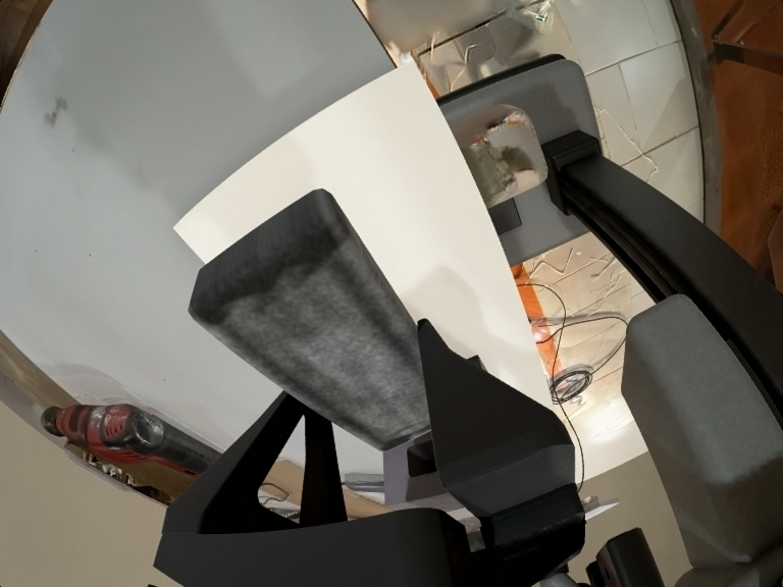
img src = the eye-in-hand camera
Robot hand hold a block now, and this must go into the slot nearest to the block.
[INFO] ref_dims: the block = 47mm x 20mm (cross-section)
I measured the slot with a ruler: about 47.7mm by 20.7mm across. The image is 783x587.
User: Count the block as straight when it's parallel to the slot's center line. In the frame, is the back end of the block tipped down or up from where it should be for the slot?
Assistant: down
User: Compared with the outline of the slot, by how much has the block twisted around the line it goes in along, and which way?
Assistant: Anticlockwise, 12°.
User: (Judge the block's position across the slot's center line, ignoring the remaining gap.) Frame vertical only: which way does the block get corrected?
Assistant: Toward the bottom
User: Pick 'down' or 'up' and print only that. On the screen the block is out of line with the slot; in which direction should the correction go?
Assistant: down
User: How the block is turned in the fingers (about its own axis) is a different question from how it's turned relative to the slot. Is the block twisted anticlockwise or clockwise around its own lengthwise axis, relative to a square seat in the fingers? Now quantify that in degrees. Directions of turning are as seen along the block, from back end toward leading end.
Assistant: 7° anticlockwise
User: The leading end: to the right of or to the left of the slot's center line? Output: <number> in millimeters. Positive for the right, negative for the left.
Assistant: 3
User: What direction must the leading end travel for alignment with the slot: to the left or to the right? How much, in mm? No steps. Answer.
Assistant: 3 mm left
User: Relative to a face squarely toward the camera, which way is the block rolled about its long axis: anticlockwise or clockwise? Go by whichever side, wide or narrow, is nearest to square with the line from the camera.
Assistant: Clockwise
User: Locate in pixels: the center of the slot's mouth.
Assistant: [444, 452]
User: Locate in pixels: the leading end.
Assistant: [418, 418]
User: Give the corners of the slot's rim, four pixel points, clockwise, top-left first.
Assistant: [406, 447], [480, 424], [487, 456], [408, 478]
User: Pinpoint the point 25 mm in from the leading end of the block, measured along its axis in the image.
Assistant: [398, 399]
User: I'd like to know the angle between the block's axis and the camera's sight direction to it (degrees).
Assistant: 29
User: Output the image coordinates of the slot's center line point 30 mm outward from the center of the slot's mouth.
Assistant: [422, 433]
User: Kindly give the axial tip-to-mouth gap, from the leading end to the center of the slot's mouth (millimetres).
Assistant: 39
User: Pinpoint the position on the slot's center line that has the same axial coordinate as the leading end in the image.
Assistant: [414, 426]
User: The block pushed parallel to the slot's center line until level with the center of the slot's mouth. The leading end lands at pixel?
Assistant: [448, 445]
